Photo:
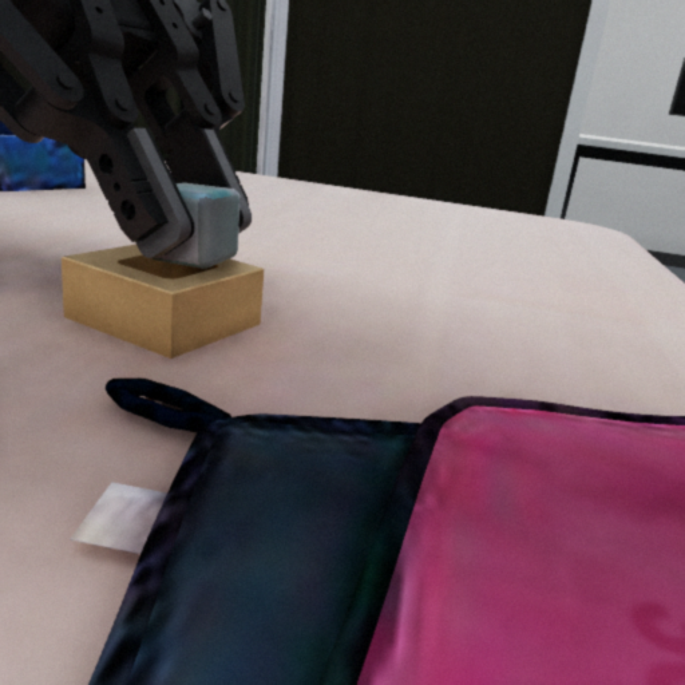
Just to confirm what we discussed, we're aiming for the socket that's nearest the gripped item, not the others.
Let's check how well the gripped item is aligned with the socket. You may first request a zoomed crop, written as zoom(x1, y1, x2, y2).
zoom(10, 130, 270, 390)
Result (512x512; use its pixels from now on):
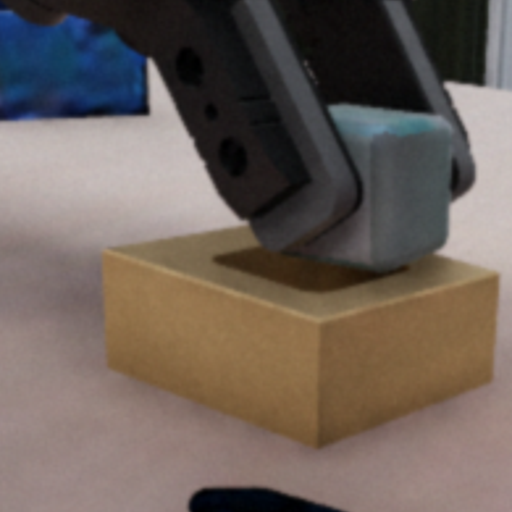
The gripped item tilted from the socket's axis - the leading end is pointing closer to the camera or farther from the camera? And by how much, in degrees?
Closer, 2 deg
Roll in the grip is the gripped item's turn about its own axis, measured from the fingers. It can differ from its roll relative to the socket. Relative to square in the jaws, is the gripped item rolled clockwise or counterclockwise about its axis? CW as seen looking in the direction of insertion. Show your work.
Across its leading end, its midline runs from (302, 244) to (423, 264)
Square in the fingers, that would run from (309, 242) to (416, 266)
So it's rolled about 9° counterclockwise
Final answer: Counterclockwise
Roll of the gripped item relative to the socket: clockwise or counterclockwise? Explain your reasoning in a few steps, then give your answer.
Across its leading end, its midline runs from (302, 244) to (423, 264)
Matched to the socket, that would run from (310, 242) to (416, 266)
So it's rolled about 9° counterclockwise
Final answer: Counterclockwise
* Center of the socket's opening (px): (312, 263)
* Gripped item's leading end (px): (361, 254)
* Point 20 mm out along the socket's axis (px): (314, 155)
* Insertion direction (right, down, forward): [-0.12, 0.93, 0.36]
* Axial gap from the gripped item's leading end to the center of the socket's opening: 2.9 mm
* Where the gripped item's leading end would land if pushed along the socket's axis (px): (361, 269)
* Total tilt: 3 deg
